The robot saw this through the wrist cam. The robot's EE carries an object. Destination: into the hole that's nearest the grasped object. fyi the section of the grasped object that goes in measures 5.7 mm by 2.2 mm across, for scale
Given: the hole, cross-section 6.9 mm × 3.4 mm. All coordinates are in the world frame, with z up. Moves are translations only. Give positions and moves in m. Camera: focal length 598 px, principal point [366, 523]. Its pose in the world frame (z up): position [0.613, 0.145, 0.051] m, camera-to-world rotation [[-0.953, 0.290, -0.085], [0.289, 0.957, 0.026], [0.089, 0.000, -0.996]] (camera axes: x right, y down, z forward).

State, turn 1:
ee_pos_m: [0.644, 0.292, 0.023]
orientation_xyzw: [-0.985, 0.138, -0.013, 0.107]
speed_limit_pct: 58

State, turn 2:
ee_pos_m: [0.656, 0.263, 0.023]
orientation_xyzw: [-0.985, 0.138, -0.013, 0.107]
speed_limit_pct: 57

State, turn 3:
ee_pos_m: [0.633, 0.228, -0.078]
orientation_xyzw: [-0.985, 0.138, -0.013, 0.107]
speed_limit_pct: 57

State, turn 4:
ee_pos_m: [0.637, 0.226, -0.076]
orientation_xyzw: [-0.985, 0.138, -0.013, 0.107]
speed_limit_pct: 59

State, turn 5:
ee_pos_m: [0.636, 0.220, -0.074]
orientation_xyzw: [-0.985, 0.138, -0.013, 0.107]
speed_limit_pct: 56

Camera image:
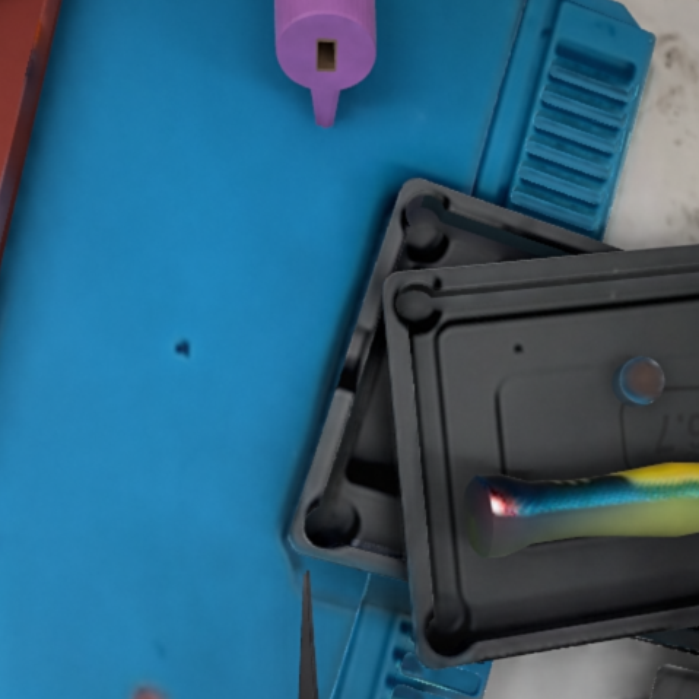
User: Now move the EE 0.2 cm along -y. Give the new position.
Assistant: [0.636, 0.218, -0.074]
